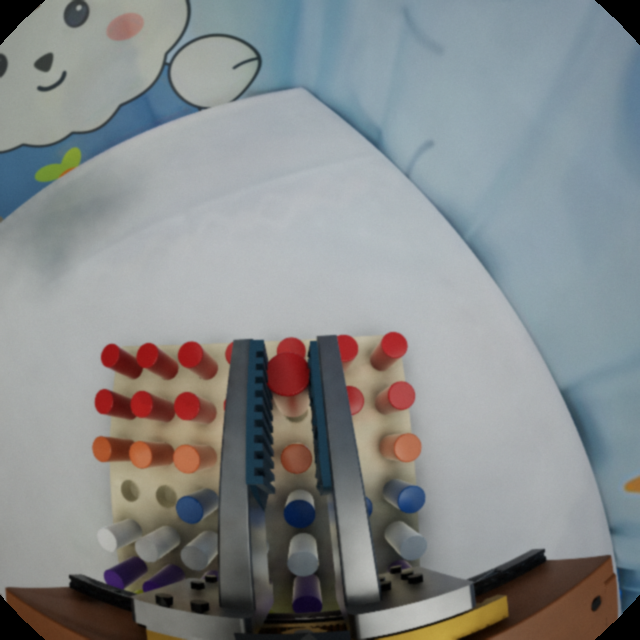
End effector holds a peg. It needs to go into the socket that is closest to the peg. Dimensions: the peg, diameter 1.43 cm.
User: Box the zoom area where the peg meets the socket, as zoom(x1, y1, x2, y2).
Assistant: zoom(240, 350, 340, 450)
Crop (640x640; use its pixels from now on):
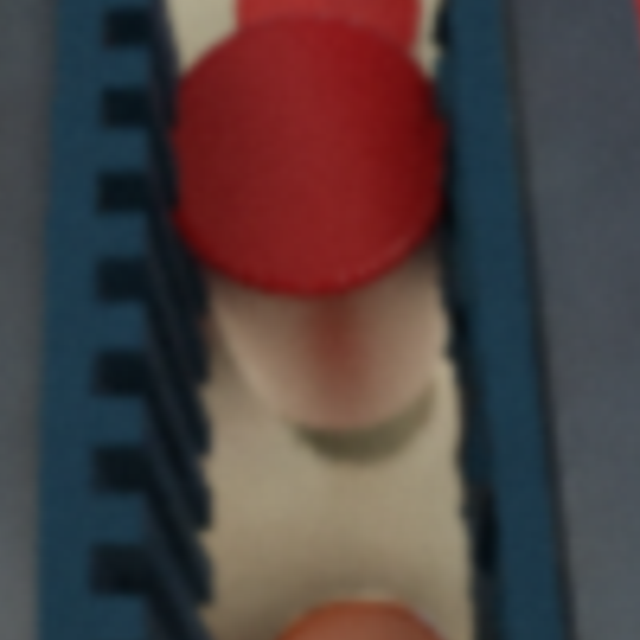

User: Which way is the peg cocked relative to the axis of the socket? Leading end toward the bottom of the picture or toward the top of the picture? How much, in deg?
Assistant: 5 degrees down
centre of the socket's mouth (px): [354, 384]
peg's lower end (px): [339, 329]
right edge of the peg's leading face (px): [445, 330]
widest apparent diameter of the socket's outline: 159 px
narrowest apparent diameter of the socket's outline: 155 px
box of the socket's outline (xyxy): [275, 308, 433, 462]
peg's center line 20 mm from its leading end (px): [324, 255]
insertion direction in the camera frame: [-0.05, 0.40, 0.92]
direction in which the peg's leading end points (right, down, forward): [-0.05, 0.47, 0.88]
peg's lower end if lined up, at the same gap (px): [336, 329]
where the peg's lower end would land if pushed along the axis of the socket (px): [356, 384]
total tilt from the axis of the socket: 5 degrees
